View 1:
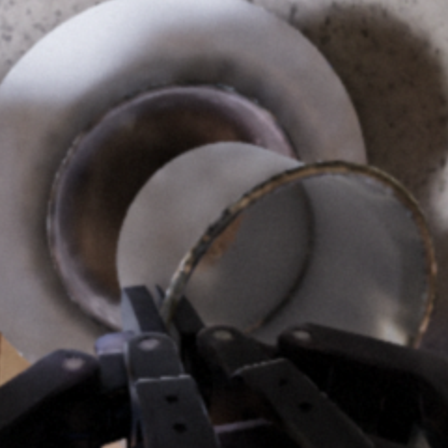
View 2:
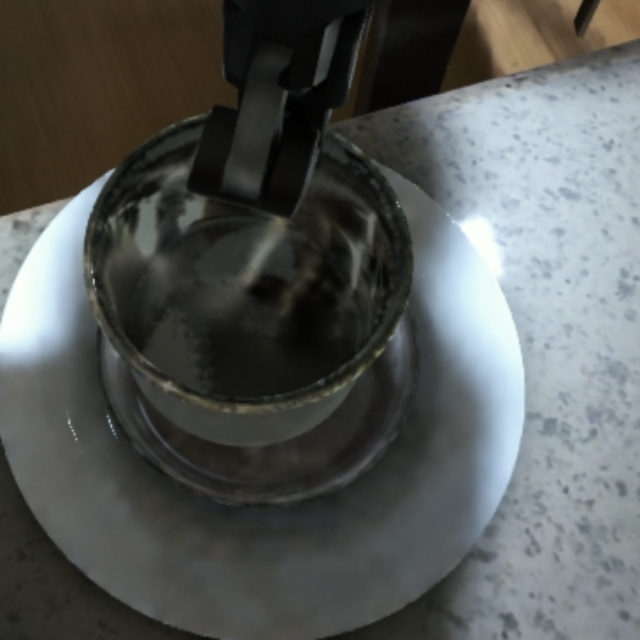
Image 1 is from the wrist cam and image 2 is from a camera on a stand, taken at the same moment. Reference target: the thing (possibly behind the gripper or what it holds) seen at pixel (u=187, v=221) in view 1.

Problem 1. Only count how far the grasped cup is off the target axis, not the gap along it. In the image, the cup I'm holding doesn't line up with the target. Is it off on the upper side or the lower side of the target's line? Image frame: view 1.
lower
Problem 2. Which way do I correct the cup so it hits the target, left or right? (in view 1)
left
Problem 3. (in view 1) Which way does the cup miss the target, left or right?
right
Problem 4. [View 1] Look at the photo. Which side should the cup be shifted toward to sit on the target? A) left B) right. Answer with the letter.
A
